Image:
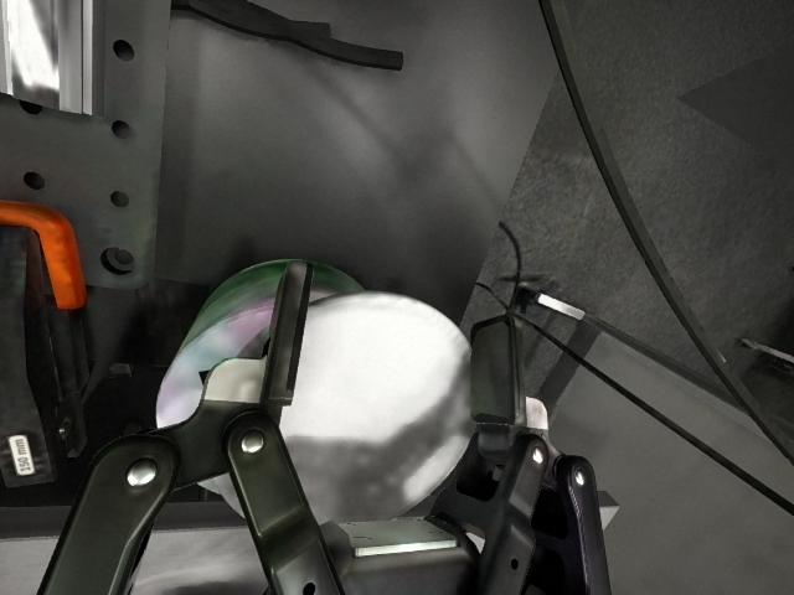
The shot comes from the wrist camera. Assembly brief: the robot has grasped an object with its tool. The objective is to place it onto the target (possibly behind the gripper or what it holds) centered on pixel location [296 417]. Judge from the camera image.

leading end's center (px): (358, 417)
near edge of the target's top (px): (276, 309)
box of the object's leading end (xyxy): [209, 290, 474, 524]
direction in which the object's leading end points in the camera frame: [-0.34, -0.29, 0.90]
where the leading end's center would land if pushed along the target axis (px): (353, 400)
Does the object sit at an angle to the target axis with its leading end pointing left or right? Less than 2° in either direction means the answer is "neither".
left
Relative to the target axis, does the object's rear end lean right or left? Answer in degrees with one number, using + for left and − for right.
-4
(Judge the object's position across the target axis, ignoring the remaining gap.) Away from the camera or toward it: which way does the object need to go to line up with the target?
away
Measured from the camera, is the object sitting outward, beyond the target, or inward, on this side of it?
Inward
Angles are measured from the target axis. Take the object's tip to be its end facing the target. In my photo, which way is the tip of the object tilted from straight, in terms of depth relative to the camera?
Away from the camera
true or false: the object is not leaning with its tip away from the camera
false
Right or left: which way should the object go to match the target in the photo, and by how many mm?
Left, 23.7 mm
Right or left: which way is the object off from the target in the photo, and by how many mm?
Right, 23.7 mm
